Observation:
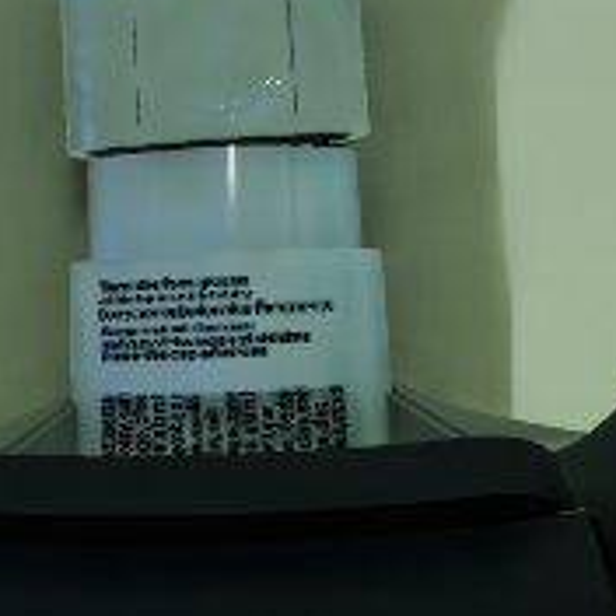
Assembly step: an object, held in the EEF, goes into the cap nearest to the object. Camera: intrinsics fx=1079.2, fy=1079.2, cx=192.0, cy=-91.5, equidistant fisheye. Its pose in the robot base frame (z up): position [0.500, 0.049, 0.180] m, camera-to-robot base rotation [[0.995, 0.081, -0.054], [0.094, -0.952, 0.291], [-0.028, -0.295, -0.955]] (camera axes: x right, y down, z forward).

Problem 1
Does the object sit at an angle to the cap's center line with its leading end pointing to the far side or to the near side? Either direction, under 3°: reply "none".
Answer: Far side

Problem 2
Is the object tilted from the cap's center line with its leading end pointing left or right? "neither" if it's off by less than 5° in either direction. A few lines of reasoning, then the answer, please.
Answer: Leading end at (222, 165)
30 mm back along its center line: (231, 363)
If it were straight, that would be at (236, 361)
The difference has a component of 5.3 px left
At about 6.83 px/mm, that's 5.3 / 6.83 = 0.8 mm
Its tail end leans asin(0.8 / 30) = 2° that way, so its leading end points right
Answer: neither

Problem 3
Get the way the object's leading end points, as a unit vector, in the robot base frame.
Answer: [-0.13, 0.98, -0.15]

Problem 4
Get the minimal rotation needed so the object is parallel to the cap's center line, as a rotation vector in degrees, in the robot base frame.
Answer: [8, 1, 2]

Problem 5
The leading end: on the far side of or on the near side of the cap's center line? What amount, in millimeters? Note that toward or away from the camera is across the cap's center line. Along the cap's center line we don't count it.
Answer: Hard to tell from this view: somewhere between 15.0 mm to the near side and 14.0 mm to the far side. I'd look again from closer, or from another side.

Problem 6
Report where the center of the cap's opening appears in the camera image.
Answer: (219, 146)

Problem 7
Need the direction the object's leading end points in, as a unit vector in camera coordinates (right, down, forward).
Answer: [-0.03, -0.90, 0.43]

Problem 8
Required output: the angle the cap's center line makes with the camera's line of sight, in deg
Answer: 86

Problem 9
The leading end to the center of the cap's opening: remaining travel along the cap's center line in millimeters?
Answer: 2.9 mm

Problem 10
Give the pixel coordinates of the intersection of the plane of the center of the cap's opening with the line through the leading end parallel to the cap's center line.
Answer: (221, 146)

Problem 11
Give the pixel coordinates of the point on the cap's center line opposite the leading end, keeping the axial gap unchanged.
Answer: (220, 165)

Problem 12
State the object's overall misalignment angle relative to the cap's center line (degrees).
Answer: 9
